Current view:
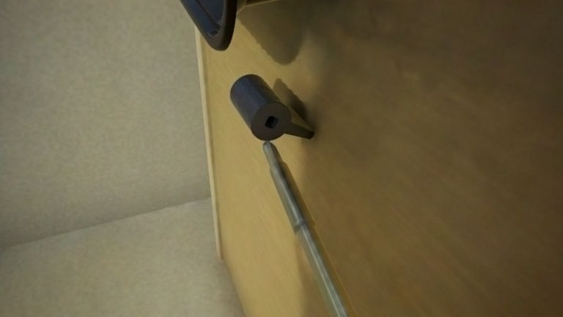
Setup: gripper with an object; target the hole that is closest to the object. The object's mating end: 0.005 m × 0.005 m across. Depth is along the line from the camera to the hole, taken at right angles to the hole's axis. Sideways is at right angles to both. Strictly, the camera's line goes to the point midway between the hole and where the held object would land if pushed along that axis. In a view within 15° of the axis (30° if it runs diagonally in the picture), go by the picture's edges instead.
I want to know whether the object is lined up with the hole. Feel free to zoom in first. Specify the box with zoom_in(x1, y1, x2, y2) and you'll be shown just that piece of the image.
zoom_in(220, 90, 320, 190)
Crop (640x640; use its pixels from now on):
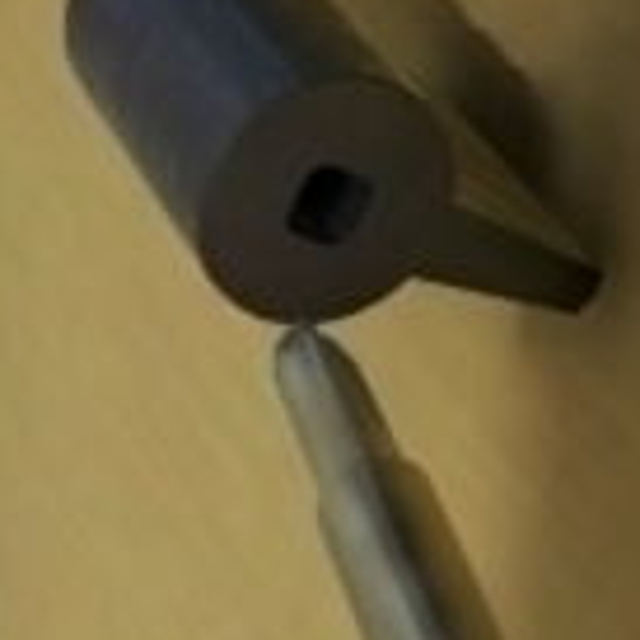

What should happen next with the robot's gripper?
Swing the object's rear end 6° right and 6° away from the camera, pivoting on its leading end. Twist it 14° counterclockwise, as seen from its rear end. Move the object 0.70 cm right and 0.16 cm toward the camera. Then push it straight in.

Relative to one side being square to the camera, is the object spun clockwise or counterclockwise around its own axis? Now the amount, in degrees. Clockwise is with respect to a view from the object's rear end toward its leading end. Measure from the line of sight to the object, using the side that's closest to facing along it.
Counterclockwise, 25°
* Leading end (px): [296, 328]
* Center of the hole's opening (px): [330, 206]
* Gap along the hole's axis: 0.67 cm
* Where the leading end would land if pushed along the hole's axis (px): [262, 279]
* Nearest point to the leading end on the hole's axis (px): [366, 253]
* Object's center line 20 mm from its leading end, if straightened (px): [410, 491]
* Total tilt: 9°
